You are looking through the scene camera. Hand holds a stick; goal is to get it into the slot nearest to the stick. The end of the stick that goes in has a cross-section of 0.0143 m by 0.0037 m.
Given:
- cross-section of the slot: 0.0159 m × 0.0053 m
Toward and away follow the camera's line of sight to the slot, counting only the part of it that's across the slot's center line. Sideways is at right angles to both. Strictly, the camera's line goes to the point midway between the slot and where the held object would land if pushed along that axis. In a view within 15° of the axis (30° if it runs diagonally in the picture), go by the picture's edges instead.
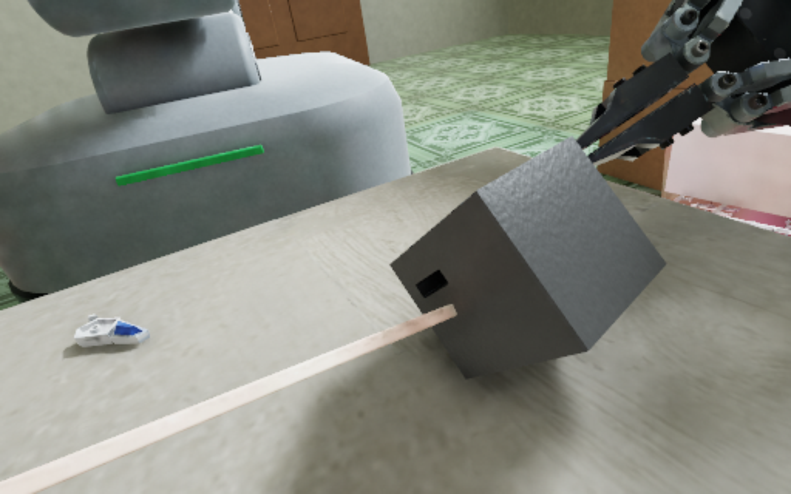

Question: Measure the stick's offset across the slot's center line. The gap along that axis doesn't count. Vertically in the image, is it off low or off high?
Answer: Low
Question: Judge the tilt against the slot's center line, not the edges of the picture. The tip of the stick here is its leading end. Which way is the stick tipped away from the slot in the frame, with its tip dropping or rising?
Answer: dropping
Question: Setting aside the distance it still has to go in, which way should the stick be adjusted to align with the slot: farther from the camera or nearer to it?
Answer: Farther
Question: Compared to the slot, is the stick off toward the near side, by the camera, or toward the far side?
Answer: Toward the near side, 1 mm.
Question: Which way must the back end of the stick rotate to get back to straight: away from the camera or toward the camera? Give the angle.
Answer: Away from the camera, 7°
